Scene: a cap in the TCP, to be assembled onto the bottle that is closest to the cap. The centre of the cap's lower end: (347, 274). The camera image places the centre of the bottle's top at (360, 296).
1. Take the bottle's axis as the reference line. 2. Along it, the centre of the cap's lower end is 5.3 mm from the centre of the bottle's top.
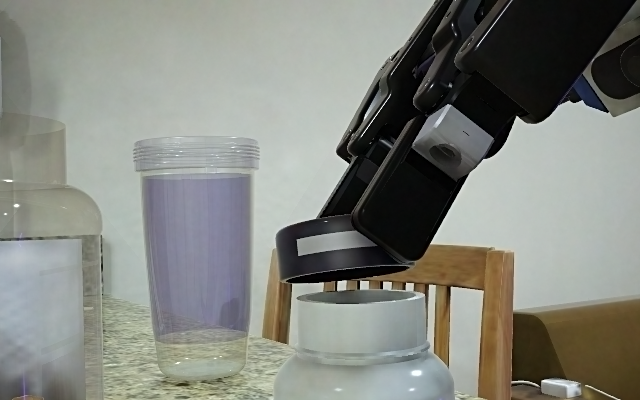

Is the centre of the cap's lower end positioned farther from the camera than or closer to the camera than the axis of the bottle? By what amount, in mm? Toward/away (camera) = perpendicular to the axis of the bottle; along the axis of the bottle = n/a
Unclear from this view: somewhere between 0.0 mm and 11.0 mm farther. A closer look or another angle would help.

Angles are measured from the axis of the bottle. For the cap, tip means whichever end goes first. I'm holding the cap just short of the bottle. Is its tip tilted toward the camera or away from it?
Toward the camera.

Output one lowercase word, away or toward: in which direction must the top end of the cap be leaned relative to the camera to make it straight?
toward

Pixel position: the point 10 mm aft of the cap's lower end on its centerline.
(343, 240)

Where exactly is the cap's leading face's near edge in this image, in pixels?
(345, 268)

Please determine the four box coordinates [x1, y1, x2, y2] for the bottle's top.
[296, 289, 424, 303]

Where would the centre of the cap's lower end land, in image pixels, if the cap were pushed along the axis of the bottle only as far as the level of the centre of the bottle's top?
(348, 293)
